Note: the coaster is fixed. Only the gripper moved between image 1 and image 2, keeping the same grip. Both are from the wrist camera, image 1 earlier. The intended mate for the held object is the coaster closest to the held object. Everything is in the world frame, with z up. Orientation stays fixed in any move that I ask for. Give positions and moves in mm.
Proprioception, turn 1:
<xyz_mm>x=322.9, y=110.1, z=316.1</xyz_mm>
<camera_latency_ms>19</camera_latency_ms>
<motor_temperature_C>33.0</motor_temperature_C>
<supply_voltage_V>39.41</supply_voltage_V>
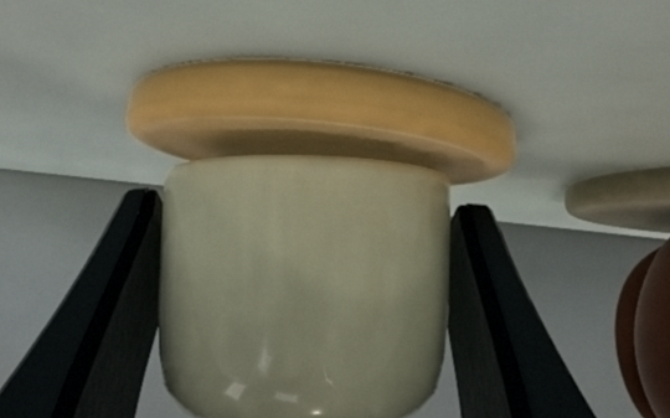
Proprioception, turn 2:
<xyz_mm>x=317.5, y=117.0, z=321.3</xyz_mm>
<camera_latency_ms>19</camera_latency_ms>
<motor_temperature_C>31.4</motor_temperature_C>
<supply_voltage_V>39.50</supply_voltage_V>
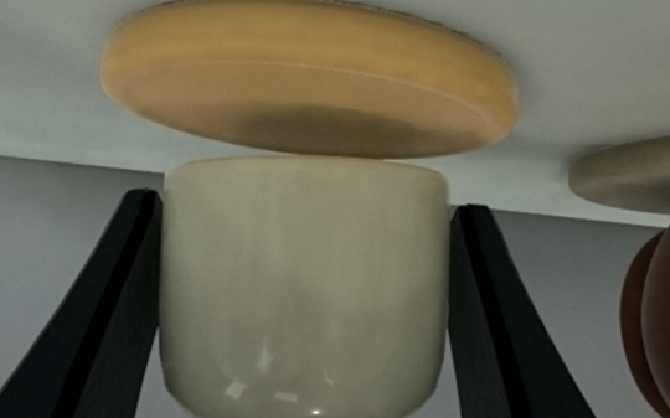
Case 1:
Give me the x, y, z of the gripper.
x=317.5, y=117.0, z=321.3

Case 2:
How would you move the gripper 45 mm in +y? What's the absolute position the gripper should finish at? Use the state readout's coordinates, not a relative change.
x=317.5, y=162.0, z=321.3

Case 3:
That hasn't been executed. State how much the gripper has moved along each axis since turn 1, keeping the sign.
x=-5.4, y=6.9, z=5.2
